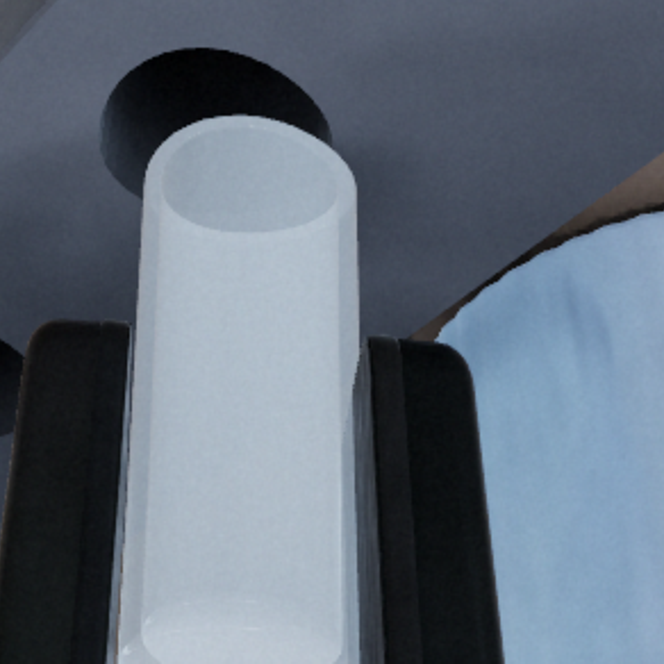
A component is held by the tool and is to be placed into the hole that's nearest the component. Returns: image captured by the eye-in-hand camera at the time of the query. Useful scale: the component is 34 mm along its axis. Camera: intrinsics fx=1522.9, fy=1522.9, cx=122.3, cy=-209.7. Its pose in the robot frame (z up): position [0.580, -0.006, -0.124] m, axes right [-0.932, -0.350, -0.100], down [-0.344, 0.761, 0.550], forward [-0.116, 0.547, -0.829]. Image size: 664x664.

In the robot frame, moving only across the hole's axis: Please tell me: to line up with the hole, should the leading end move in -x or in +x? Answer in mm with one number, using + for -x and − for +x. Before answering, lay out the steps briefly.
Move right ≈ -2.8 mm, along [-0.94, -0.35, 0.00]
Move away from the camera ≈ -2.4 mm, along [-0.35, 0.94, 0.00]
x: -2.8 × -0.94 + -2.4 × -0.35 = 3.5 mm
Answer: -3.5
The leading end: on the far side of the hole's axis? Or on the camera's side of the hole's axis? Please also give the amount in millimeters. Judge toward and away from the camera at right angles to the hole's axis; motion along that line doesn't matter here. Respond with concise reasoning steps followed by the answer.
Leading end at (247,182), hole at (212,137)
Gap along the axis ≈ 2.0 mm
Pushed straight in, it lands at (248,162)
Its miss has a component of 22.0 px away from the camera
Scale that way ≈ 9.31 px/mm
Offset = 22.0 / 9.31 = 2.4 mm
Answer: Far side, 2.4 mm
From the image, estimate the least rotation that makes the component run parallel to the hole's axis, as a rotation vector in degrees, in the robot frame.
[6, 4, 0]
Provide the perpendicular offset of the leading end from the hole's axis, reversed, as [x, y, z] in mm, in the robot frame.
[3.5, -1.2, 0.0]
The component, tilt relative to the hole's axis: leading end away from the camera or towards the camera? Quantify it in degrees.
Towards, 7 degrees
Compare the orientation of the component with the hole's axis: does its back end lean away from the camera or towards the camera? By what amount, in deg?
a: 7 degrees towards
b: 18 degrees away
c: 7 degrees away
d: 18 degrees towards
c
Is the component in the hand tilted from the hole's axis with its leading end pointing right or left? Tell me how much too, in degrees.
Left, 1 degree
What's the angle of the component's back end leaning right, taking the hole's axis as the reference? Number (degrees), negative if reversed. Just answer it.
+1
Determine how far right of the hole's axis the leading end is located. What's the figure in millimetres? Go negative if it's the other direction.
+2.8
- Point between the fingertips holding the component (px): (241,414)
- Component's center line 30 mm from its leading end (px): (240,602)
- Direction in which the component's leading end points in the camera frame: [0.08, -0.64, 0.76]
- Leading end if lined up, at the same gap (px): (210,157)
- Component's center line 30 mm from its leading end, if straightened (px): (231,573)
